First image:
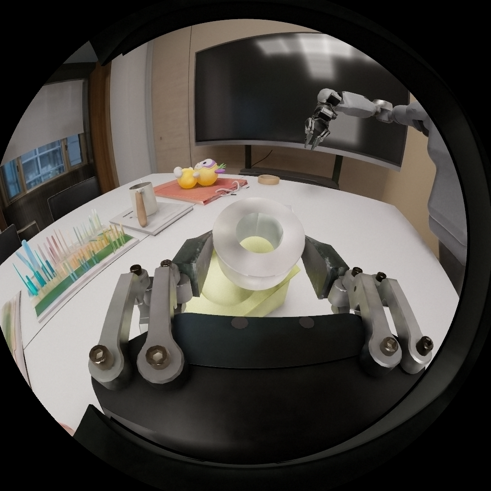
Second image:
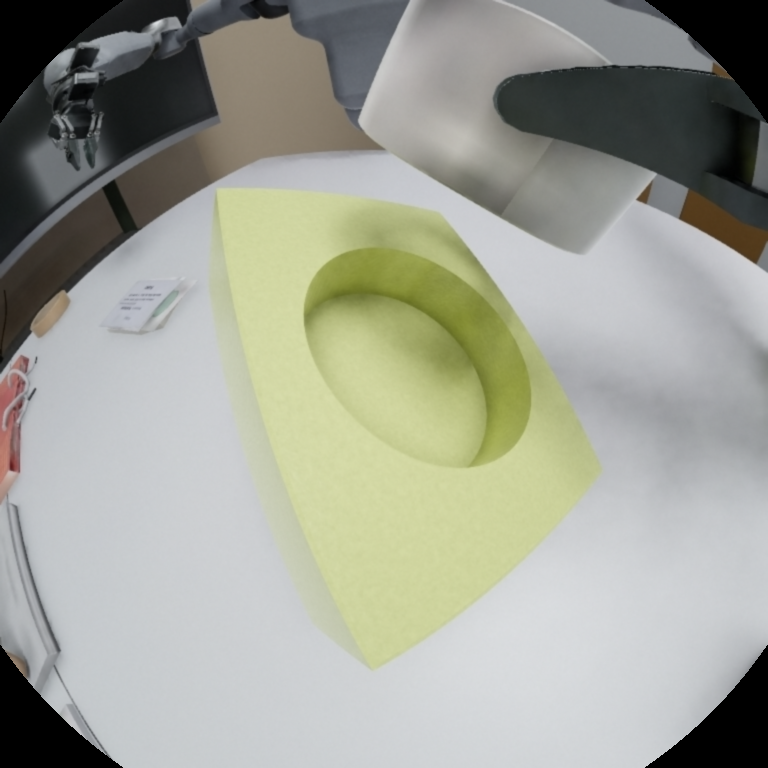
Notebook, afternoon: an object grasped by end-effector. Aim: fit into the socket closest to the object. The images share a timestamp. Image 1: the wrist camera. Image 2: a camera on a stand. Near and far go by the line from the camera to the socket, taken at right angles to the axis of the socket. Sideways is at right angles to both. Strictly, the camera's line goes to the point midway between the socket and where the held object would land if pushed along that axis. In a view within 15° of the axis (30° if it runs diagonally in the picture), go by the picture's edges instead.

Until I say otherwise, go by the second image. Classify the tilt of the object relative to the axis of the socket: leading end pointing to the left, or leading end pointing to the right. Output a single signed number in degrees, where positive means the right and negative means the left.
4
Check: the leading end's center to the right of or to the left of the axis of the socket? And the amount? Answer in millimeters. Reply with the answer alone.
left, 15.5 mm
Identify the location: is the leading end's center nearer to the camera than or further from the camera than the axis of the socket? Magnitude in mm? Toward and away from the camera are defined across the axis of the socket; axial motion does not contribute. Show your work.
The second image: leading end at [483, 169], socket at [436, 336]
The first image: leading end at [255, 253], socket at [226, 273]
Let g be the gap along the axis, d the offset away from the second image's camera, and s the offset to the right in the second image
s ≈ -15.5 mm
In the second image it looks 39.0 mm out along the axis: 0.79 g + 0.61 d + 0.08 s = 39.0
In the first image it looks 26.6 mm across the axis (right is positive): 0.85 d - 0.53 s = 26.6
Solving: g = 34.2 mm, d = 21.6 mm
Answer: further, 21.6 mm
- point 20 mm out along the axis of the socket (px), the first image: [225, 267]
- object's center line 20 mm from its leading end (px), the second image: [524, 104]
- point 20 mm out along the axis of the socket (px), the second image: [487, 280]
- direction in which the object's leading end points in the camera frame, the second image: [-0.34, 0.50, 0.79]
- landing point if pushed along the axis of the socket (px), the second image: [416, 264]
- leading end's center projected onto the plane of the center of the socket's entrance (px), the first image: [252, 265]
